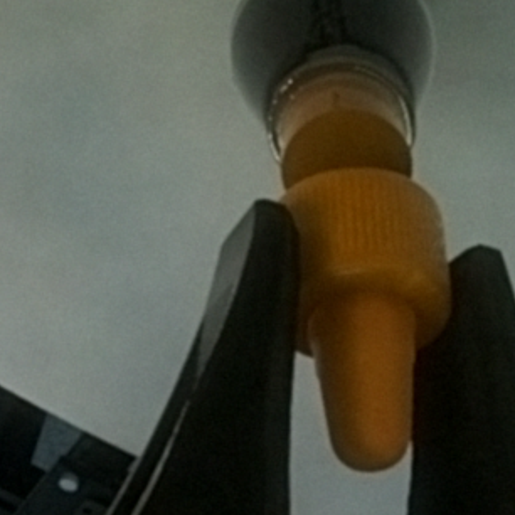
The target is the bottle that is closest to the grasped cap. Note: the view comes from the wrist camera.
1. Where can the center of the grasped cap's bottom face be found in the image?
(354, 228)
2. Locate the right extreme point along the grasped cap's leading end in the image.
(442, 218)
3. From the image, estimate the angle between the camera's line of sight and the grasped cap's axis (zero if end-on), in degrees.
50°
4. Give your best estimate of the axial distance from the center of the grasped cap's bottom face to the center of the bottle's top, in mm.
13.6 mm
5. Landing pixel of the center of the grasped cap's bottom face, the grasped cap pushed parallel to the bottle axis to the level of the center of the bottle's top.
(349, 191)
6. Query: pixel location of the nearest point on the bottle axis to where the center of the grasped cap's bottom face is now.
(351, 206)
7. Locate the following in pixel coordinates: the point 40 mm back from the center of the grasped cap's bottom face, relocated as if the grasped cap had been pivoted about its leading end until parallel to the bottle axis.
(373, 379)
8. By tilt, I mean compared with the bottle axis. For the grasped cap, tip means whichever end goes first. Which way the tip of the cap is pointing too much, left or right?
It points too much to the right.
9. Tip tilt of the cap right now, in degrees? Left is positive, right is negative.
-2°
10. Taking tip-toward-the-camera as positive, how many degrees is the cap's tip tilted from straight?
18 degrees
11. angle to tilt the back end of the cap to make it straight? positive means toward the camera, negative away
+18°
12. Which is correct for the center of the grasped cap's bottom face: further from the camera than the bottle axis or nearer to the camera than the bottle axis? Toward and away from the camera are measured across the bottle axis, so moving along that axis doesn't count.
further
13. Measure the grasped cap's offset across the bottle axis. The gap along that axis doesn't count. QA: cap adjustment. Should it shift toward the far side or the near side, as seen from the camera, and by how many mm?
Near side, 4.5 mm
